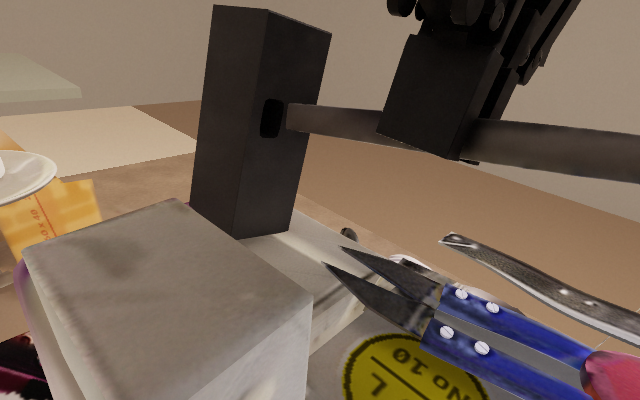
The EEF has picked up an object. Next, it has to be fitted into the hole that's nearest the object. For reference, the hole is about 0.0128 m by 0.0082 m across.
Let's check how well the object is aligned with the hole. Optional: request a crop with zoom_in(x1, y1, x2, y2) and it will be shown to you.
zoom_in(230, 50, 360, 180)
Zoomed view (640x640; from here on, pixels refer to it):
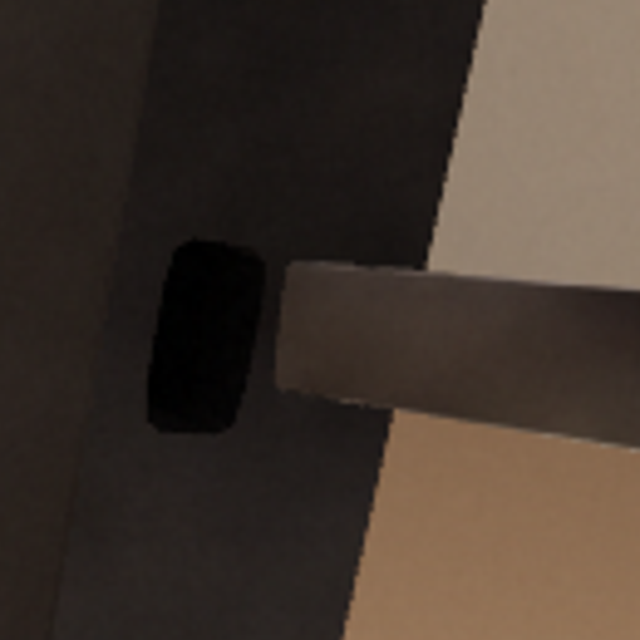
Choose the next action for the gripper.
Tilt the object's back end 9.7° down in the image and 2.9° towards the camera, pivoting on its leading end. Move the object 3 mm down in the image. Then slide it straight in.
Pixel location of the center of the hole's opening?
(205, 340)
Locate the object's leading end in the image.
(293, 327)
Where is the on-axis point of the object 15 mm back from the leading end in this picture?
(476, 350)
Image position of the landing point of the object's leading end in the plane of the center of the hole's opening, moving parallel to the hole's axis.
(210, 294)
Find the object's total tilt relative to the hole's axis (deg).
10.1
